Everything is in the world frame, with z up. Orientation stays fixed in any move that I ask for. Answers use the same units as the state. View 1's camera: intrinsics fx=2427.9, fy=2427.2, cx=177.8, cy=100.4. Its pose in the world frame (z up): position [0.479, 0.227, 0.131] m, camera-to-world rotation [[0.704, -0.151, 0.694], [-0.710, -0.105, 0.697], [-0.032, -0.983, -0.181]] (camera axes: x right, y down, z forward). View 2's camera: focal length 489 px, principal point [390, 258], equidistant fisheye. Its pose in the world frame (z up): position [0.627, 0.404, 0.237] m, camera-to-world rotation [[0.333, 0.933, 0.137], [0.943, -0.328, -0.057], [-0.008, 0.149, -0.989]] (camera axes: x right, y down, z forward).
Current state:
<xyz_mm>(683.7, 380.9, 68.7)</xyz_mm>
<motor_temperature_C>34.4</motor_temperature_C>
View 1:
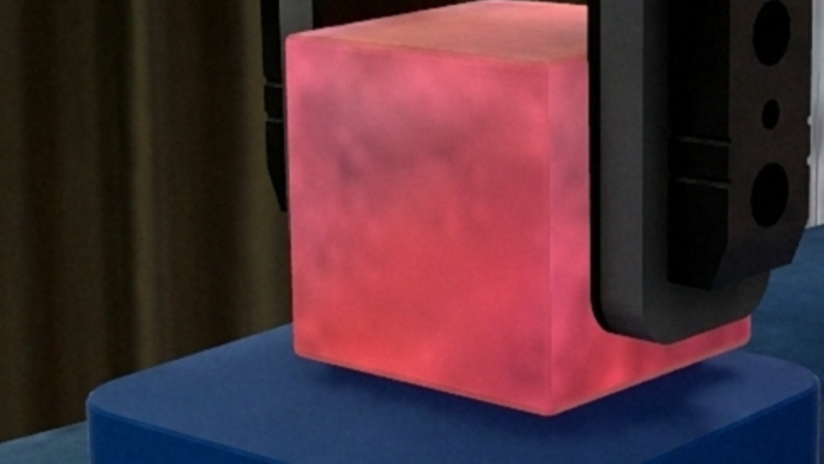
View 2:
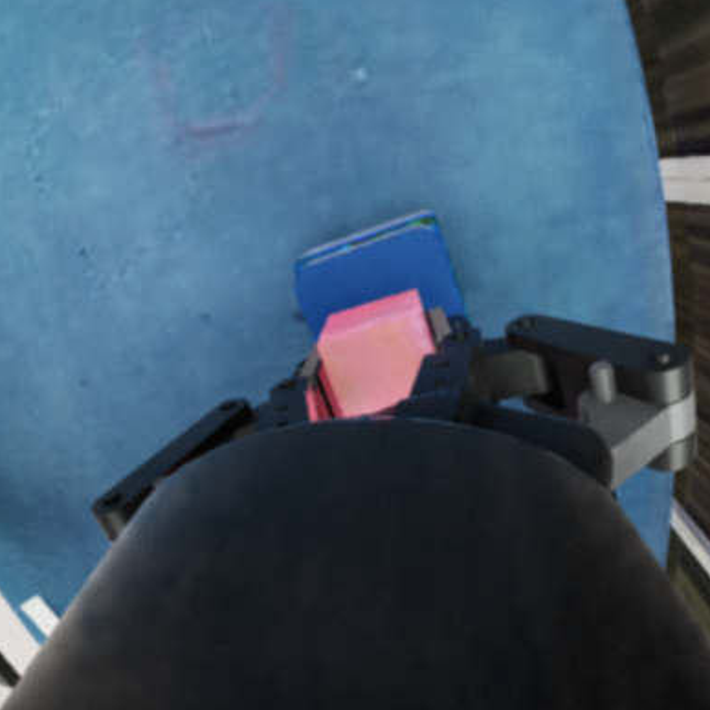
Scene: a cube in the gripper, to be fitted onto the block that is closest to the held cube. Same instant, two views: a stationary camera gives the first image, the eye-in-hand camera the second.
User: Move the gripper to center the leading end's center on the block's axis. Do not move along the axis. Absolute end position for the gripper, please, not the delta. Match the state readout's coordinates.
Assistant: (675.4, 384.0, 68.7)
